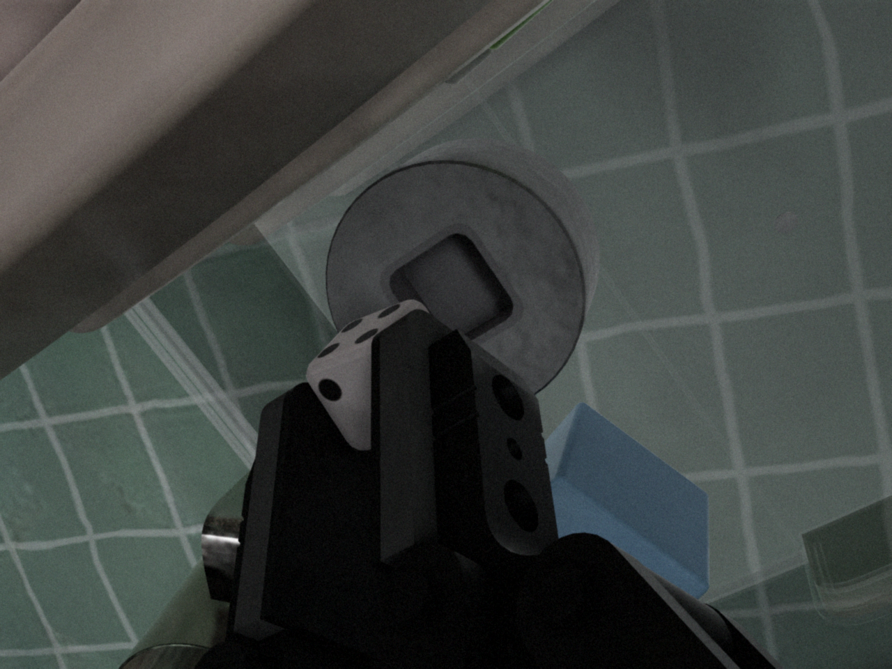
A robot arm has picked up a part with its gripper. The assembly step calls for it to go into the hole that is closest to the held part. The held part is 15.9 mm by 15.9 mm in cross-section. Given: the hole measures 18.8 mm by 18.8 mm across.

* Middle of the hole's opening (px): (450, 295)
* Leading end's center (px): (408, 348)
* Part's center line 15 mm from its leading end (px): (365, 401)
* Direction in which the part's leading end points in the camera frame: [0.38, -0.49, 0.79]
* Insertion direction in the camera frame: [0.25, -0.35, 0.90]
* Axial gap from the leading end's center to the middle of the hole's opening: 30.9 mm
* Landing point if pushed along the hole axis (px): (456, 287)

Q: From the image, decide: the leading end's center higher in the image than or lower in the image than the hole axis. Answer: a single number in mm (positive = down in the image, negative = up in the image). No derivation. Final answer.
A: -1.5

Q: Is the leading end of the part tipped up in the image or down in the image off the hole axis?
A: Up

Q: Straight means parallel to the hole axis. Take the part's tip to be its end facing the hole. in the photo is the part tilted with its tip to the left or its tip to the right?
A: right

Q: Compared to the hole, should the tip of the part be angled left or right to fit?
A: Left.

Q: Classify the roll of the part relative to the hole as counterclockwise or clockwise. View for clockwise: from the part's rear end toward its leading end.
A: Clockwise

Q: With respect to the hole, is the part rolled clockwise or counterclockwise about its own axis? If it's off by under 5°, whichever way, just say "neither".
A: Clockwise

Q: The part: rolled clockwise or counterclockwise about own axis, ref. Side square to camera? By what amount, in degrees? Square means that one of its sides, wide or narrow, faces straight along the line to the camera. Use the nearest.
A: Clockwise, 25°
